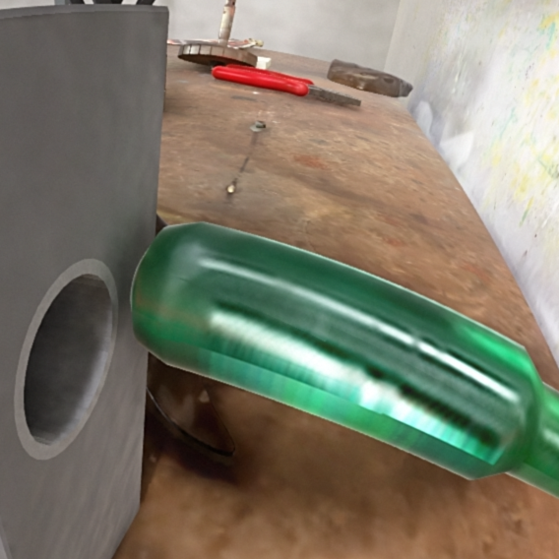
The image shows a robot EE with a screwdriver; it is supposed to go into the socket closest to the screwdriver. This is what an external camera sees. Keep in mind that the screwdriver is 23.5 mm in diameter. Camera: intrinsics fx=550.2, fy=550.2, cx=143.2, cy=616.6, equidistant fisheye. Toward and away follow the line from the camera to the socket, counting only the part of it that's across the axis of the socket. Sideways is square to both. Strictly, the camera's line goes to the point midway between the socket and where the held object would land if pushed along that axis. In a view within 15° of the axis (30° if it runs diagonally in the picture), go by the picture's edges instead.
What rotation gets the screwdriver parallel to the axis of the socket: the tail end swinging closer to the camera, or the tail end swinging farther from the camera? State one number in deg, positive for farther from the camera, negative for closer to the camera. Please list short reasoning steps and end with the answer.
Leading end at (140, 280)
50 mm back along its center line: (453, 390)
If it were straight, that would be at (455, 389)
The difference has a component of 1.8 px farther from the camera
At about 1.55 px/mm, that's 1.8 / 1.55 = 1.2 mm
Its tail end leans asin(1.2 / 50) = 1° that way, so its leading end points closer to the camera
Final answer: -1
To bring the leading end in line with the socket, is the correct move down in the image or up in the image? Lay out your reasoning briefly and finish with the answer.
Leading end at (140, 280), socket at (72, 360)
Gap along the axis ≈ 3.1 mm
Pushed straight in, it lands at (122, 276)
Its miss has a component of 93.1 px up in the image
Scale that way ≈ 6.43 px/mm
Offset = 93.1 / 6.43 = 14.5 mm
Final answer: down
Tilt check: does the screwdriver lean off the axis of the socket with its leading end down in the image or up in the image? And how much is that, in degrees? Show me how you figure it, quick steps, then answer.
Leading end at (140, 280)
50 mm back along its center line: (453, 390)
If it were straight, that would be at (455, 389)
The difference has a component of 0.5 px down in the image
At about 6.41 px/mm, that's 0.5 / 6.41 = 0.1 mm
Its tail end leans asin(0.1 / 50) = 0° that way
Final answer: 0°
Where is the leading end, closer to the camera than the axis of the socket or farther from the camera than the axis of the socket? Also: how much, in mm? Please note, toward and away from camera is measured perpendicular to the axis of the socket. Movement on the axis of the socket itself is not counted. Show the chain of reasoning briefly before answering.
Leading end at (140, 280), socket at (72, 360)
Gap along the axis ≈ 3.1 mm
Pushed straight in, it lands at (122, 276)
Its miss has a component of 26.2 px farther from the camera
Scale that way ≈ 2.6 px/mm
Offset = 26.2 / 2.6 = 10.1 mm
Final answer: 10.1 mm farther
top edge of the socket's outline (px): (95, 274)
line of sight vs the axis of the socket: 66°
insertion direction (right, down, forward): [-0.92, -0.37, 0.15]
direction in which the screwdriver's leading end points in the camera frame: [-0.92, -0.36, 0.13]
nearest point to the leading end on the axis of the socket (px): (91, 365)
